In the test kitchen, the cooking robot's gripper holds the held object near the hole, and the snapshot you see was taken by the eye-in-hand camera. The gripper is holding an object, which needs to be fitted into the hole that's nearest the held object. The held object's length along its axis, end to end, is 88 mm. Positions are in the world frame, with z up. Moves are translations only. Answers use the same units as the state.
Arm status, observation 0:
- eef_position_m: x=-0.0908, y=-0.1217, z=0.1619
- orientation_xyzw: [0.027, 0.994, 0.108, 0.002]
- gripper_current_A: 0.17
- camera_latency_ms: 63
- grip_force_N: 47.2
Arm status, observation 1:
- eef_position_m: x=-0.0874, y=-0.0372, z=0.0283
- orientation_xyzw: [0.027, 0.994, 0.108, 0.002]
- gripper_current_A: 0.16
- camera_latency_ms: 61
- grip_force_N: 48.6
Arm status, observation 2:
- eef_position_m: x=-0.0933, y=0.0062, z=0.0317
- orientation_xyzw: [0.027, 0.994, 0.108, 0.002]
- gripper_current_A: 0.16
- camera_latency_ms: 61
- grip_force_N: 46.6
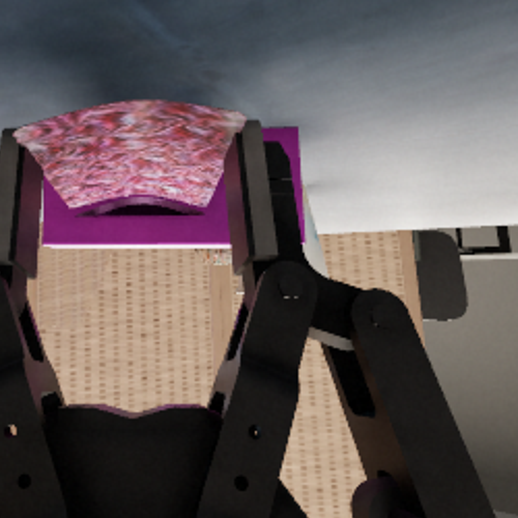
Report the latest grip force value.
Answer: 46.6 N

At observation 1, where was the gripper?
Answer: x=-0.0874, y=-0.0372, z=0.0283

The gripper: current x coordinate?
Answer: -0.0933 m
